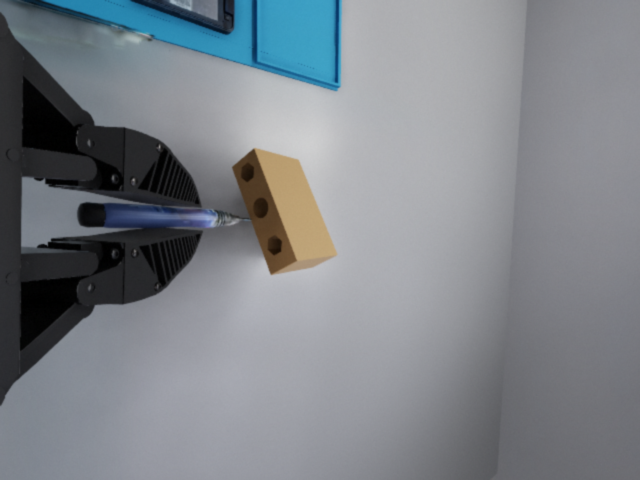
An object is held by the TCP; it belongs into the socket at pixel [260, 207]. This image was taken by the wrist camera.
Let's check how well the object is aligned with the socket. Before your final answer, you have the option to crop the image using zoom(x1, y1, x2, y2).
zoom(180, 170, 280, 270)
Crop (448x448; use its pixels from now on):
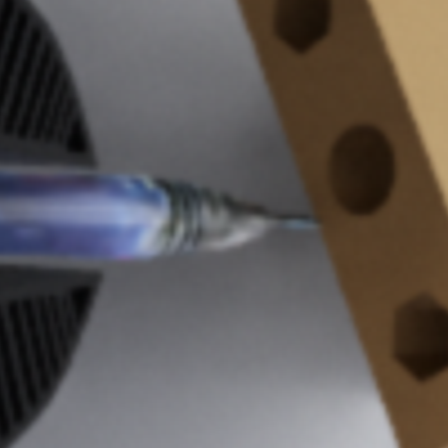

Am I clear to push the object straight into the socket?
Not yet. Swing the object's tail end 7° to the near side, pivoting on its leading end. Shift the object 8.1 mm toward the top of the picture and 6.2 mm to the near side. Then guide it straight in.

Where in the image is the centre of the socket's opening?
(361, 169)

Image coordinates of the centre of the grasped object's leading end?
(320, 223)

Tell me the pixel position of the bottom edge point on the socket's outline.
(360, 215)

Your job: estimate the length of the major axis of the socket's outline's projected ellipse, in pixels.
91

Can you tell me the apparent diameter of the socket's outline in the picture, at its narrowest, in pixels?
67

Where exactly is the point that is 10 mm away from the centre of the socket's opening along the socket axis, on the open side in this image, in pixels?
(312, 166)

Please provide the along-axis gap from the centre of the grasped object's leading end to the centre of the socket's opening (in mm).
1.9

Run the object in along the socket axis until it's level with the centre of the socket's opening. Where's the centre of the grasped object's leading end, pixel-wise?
(329, 223)
